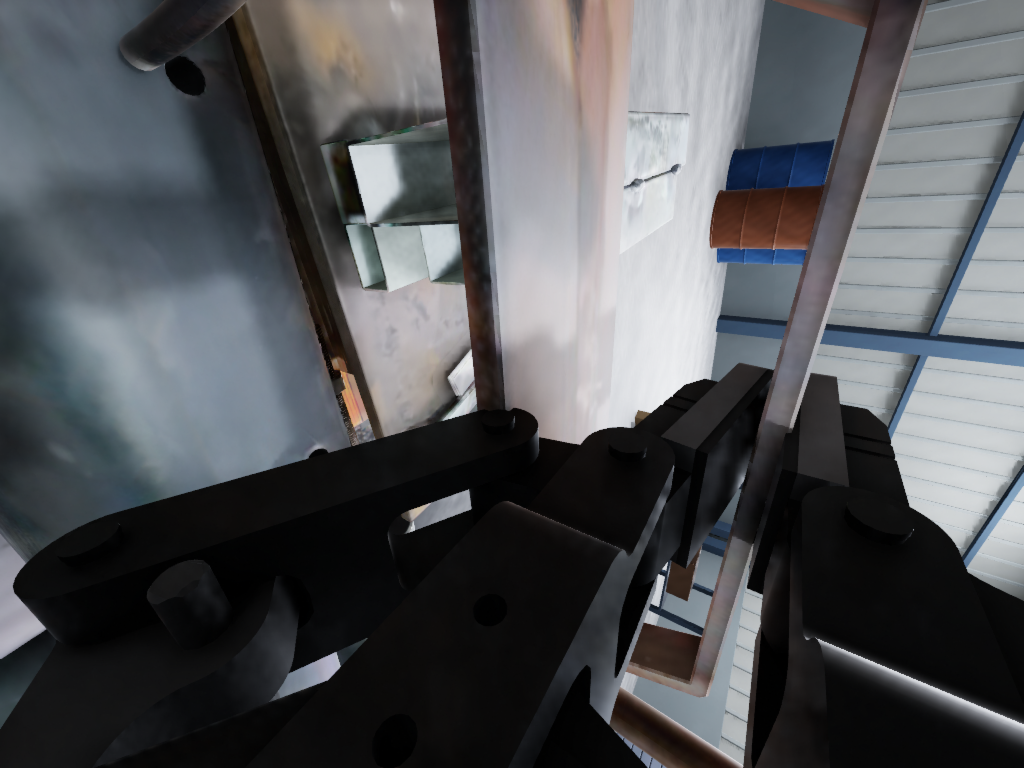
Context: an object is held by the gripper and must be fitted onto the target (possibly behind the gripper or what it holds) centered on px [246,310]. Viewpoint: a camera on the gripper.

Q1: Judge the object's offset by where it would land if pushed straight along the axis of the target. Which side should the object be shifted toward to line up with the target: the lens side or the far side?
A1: the far side

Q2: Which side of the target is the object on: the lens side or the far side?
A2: the lens side

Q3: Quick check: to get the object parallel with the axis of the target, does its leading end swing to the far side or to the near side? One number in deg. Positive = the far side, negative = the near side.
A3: -1

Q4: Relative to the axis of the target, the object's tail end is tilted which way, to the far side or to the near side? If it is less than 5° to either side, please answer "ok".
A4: ok

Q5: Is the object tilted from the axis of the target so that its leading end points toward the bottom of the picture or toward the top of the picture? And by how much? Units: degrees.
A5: up, 1°
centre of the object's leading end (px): (223, 312)
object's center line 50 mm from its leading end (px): (279, 326)
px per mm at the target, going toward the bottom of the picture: 2.0
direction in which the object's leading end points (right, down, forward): [-0.82, -0.21, 0.53]
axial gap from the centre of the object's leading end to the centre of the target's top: 10 mm
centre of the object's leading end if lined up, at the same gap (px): (257, 312)
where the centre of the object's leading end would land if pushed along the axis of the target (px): (213, 310)
